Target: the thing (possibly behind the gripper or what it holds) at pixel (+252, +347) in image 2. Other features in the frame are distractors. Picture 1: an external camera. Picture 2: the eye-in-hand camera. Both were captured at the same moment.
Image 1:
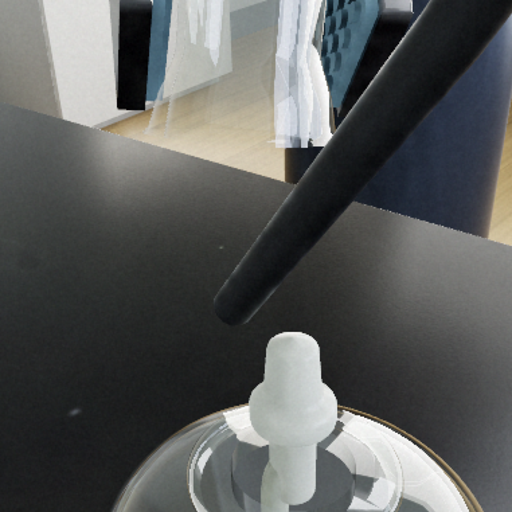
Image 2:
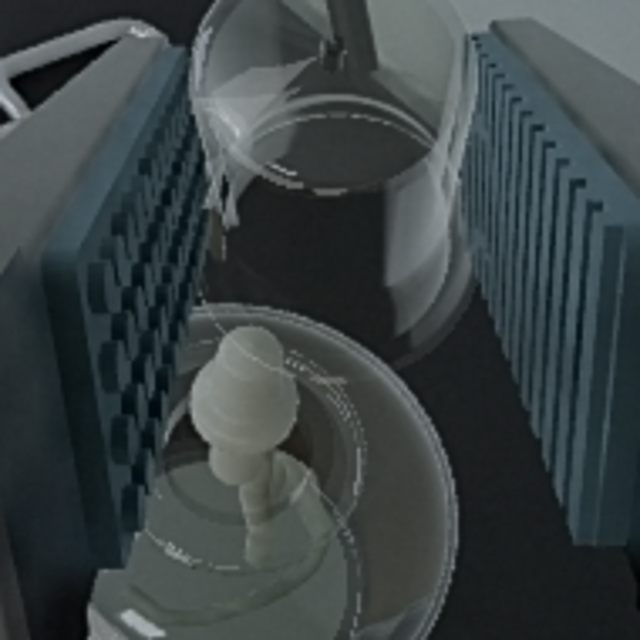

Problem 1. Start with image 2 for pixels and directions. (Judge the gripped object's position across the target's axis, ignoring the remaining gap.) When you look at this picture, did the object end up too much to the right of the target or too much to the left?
right
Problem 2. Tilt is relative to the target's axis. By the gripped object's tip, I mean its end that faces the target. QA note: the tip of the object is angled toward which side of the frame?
Right
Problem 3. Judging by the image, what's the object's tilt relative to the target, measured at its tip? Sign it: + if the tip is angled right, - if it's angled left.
6°
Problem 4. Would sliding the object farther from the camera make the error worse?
No
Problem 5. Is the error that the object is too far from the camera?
No
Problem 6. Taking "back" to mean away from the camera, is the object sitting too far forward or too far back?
too far forward
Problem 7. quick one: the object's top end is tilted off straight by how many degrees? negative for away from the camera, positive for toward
+16°
